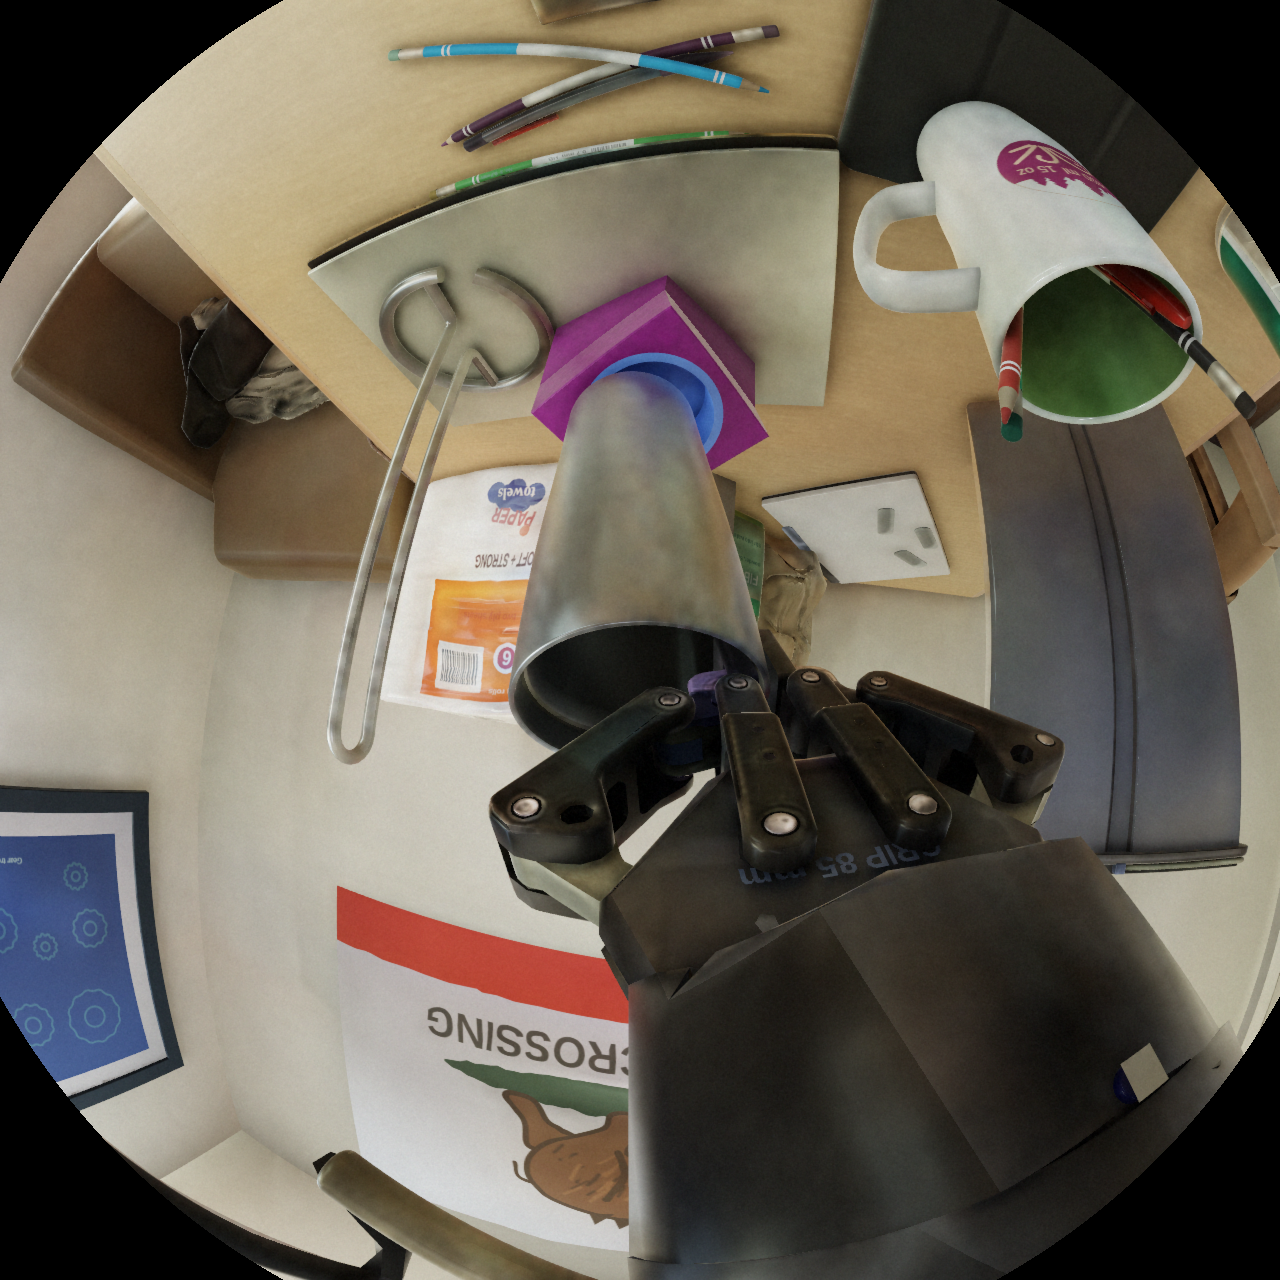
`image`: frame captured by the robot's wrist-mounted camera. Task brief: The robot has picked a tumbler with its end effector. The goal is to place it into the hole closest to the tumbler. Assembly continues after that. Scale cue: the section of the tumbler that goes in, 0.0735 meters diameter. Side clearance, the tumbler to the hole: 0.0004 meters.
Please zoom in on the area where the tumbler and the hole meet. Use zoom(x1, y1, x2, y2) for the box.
zoom(330, 330, 870, 870)
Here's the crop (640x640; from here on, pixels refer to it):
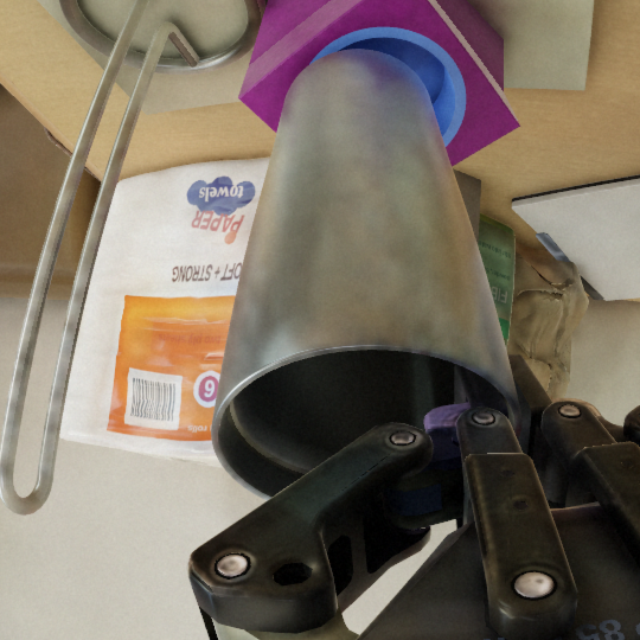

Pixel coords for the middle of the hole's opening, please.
(382, 104)

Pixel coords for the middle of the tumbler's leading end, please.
(357, 116)

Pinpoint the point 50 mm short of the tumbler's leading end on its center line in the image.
(359, 165)

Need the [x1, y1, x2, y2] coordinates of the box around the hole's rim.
[308, 37, 455, 164]

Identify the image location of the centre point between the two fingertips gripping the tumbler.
(488, 384)

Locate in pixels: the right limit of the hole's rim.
(455, 100)

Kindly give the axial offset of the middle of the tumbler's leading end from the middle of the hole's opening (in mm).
11 mm

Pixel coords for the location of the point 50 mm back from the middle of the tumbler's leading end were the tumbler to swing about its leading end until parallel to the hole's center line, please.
(359, 170)

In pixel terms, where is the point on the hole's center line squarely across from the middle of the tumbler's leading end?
(383, 114)

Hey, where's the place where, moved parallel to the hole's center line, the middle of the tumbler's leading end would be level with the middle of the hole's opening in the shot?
(357, 106)

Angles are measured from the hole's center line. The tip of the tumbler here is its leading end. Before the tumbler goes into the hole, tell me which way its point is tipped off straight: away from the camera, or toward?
Away

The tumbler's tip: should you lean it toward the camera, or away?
toward

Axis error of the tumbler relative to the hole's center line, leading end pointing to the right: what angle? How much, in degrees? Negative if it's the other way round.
+0.3

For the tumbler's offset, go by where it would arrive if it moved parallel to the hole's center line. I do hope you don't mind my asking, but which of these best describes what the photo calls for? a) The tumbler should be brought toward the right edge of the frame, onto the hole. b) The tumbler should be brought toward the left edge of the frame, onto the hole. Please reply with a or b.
a

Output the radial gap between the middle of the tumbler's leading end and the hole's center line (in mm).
13 mm
